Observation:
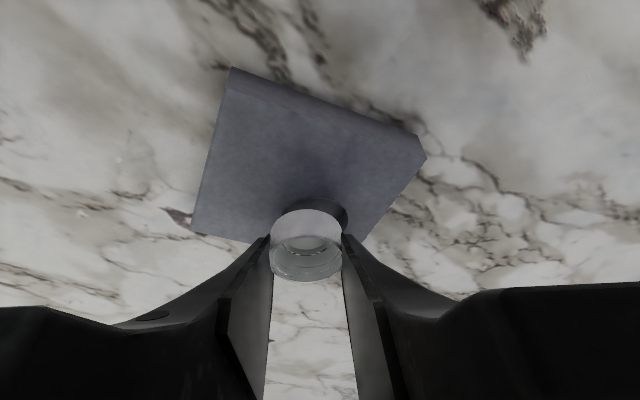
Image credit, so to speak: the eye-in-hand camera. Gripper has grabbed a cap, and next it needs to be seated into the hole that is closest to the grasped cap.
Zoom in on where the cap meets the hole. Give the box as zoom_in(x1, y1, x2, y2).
zoom_in(210, 120, 390, 300)
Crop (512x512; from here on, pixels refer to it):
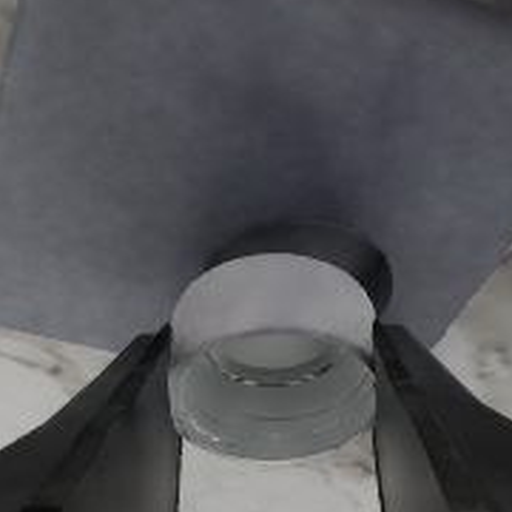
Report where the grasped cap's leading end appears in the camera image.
(274, 320)
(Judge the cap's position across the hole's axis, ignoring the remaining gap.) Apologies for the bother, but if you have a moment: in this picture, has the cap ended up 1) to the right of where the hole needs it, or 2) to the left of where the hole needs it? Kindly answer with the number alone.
2
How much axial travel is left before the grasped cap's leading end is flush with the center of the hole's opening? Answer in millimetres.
13.4 mm
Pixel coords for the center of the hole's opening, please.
(295, 289)
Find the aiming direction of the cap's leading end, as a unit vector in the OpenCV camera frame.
[-0.05, -0.68, 0.73]
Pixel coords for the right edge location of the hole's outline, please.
(393, 286)
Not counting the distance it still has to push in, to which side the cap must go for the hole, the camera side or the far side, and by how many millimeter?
To the far side, 7.8 mm.
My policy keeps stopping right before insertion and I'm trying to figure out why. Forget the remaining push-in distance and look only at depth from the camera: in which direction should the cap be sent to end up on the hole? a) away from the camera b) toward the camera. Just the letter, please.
a
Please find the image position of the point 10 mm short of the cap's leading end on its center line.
(275, 373)
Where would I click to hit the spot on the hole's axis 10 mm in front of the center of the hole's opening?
(297, 336)
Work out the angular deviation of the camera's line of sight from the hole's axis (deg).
47.2
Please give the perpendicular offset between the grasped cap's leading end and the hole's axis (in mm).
8.6
